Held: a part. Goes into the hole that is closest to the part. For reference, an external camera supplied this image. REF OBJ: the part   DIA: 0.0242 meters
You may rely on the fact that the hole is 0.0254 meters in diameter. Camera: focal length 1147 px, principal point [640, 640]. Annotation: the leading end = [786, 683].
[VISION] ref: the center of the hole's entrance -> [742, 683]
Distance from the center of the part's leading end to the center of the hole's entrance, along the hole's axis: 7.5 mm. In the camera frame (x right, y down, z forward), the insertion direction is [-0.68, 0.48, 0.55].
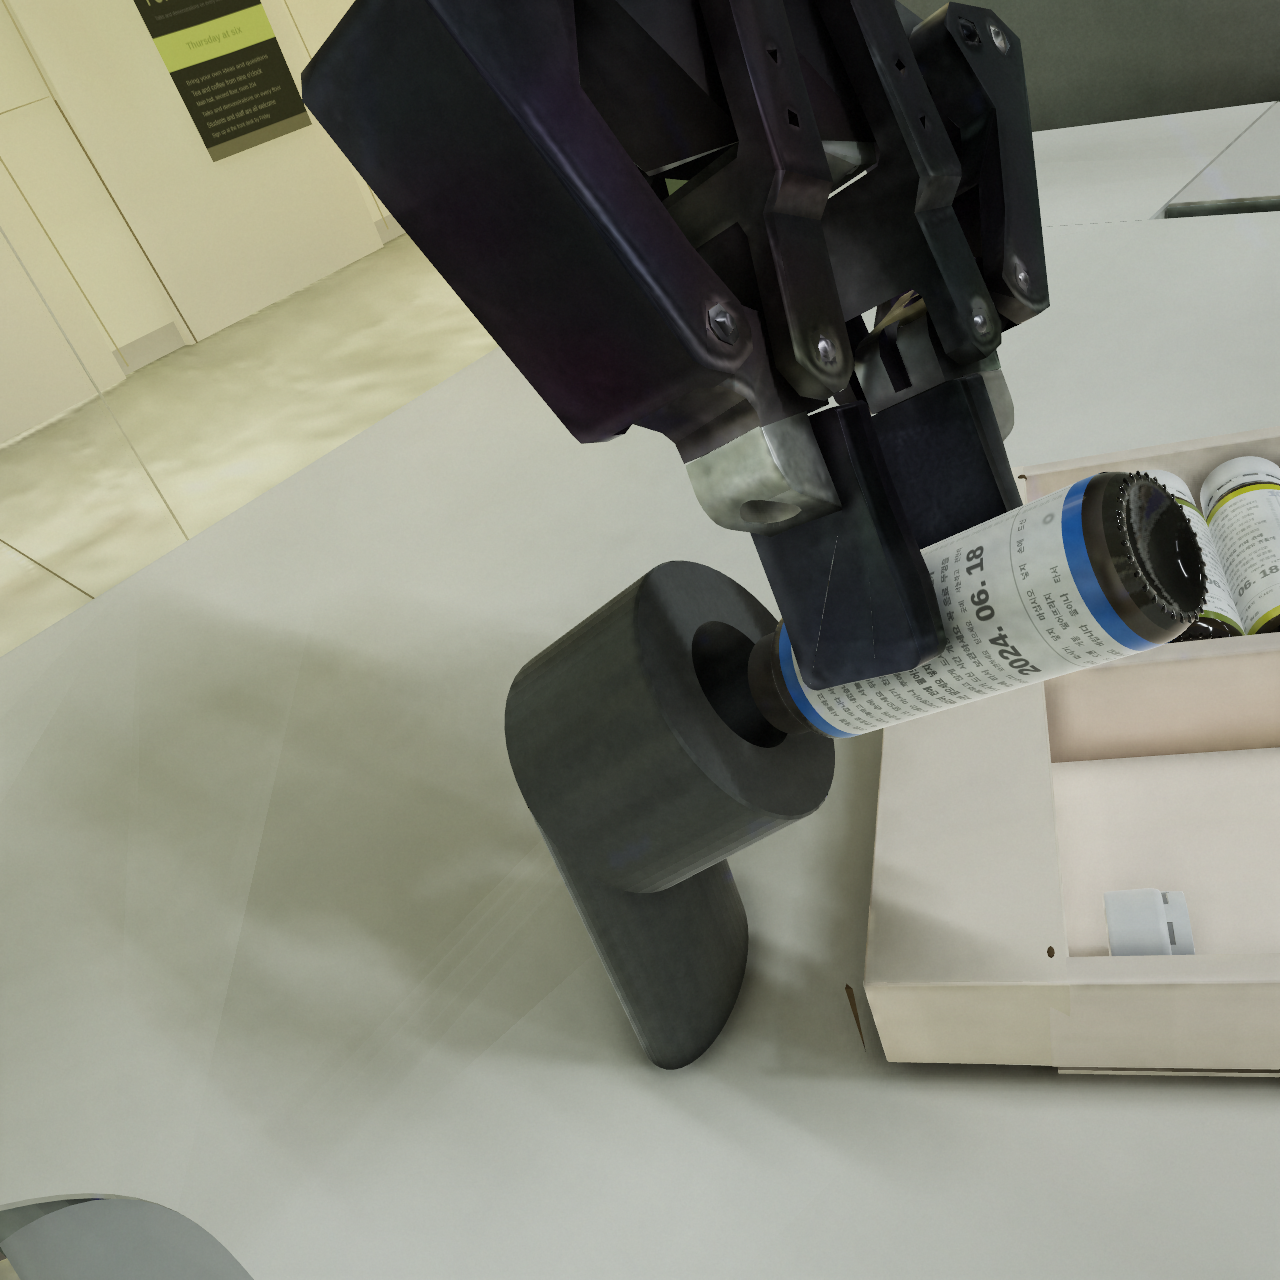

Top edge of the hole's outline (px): [704, 622]
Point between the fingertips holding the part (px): [941, 641]
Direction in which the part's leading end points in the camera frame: [-0.60, 0.28, 0.75]
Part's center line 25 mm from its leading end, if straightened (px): [902, 612]
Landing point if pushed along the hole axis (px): [754, 702]

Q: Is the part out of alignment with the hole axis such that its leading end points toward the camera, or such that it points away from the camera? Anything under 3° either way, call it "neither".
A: Away

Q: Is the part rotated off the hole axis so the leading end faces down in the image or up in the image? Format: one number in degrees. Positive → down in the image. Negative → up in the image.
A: -8

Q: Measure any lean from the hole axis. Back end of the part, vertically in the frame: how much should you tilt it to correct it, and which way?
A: 8°, up
